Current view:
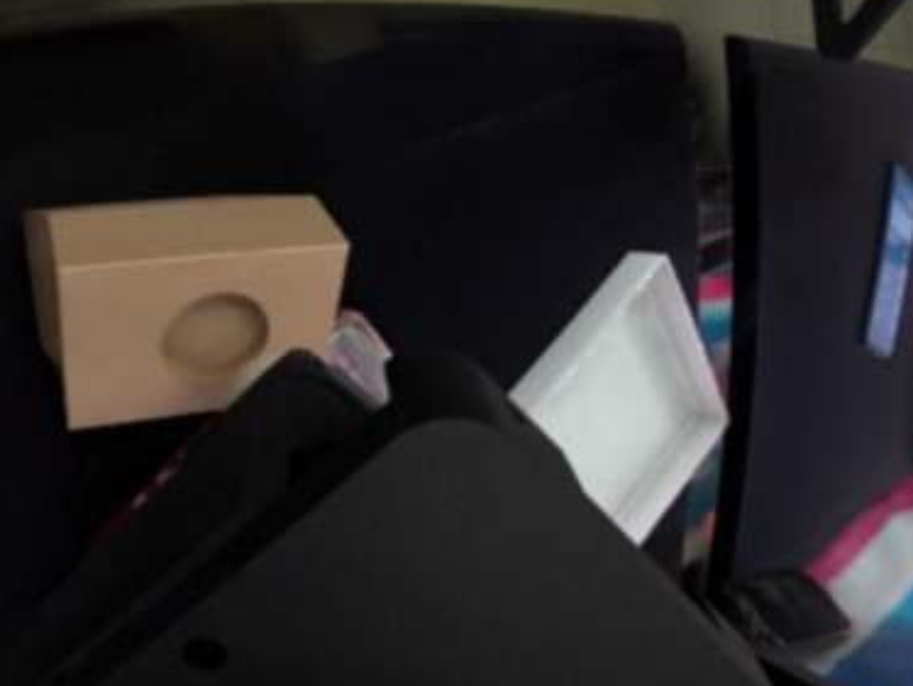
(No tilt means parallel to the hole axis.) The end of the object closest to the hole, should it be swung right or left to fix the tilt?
It should be swung left.
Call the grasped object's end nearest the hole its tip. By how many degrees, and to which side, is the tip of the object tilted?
7° to the right
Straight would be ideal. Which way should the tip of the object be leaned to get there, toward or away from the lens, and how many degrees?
Toward the lens, 10°
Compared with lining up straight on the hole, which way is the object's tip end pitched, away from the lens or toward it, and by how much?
Away from the lens, 10°
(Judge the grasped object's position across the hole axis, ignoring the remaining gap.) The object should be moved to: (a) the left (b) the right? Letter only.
a
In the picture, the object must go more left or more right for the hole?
More left
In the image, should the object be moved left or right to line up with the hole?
Left
